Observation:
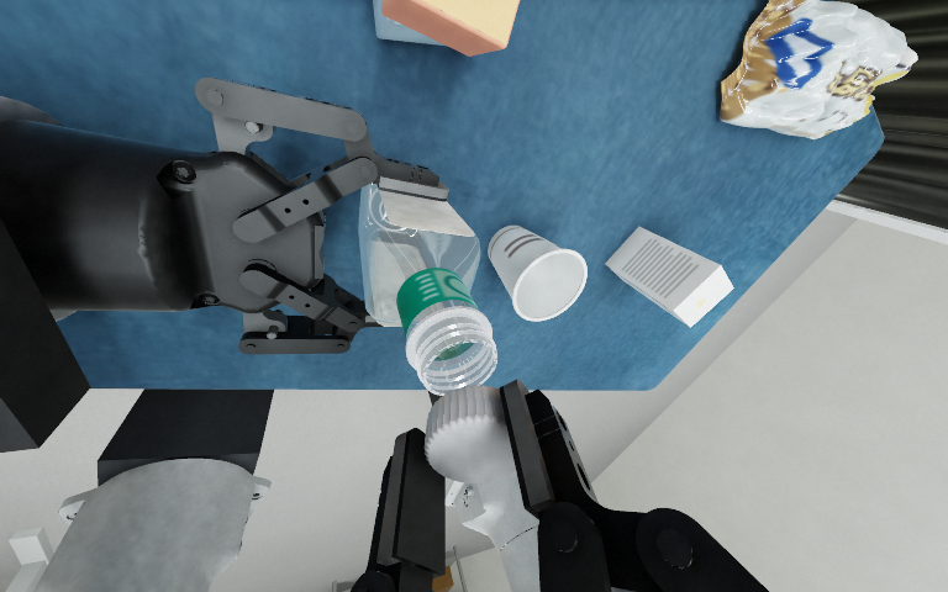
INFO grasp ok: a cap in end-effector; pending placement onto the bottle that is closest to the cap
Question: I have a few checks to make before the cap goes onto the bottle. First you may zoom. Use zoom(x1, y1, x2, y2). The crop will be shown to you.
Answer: zoom(380, 290, 560, 470)
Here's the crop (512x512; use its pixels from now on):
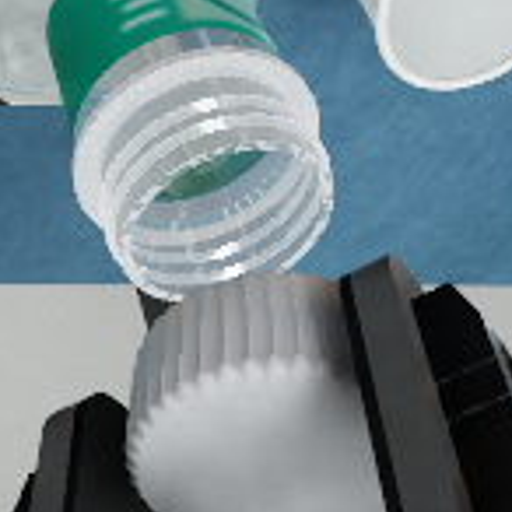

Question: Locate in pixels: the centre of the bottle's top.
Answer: (231, 226)

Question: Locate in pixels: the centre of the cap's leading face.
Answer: (272, 370)

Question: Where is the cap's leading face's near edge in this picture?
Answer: (240, 272)

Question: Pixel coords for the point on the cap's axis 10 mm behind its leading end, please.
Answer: (276, 438)

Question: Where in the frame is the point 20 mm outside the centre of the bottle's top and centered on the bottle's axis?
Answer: (283, 353)

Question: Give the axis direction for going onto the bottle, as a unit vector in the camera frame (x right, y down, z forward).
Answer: [-0.34, -0.55, 0.76]

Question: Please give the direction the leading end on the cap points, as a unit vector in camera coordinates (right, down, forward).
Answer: [-0.04, -0.47, 0.88]

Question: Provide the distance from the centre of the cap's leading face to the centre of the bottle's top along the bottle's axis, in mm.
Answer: 13.1 mm

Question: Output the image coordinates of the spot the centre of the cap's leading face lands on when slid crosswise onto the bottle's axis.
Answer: (263, 305)

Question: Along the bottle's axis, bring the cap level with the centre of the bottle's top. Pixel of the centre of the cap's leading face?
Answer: (241, 292)

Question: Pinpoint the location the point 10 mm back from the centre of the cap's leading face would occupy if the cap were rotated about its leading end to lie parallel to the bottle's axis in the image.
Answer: (300, 440)

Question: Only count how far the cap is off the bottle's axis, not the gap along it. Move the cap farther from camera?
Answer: No

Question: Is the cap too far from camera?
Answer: Yes

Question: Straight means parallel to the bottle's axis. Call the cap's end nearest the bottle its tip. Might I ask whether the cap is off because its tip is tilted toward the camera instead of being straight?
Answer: No

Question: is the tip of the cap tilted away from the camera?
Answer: yes

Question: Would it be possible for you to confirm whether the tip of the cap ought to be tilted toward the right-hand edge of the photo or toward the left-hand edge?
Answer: It ought to be tilted toward the left-hand edge.
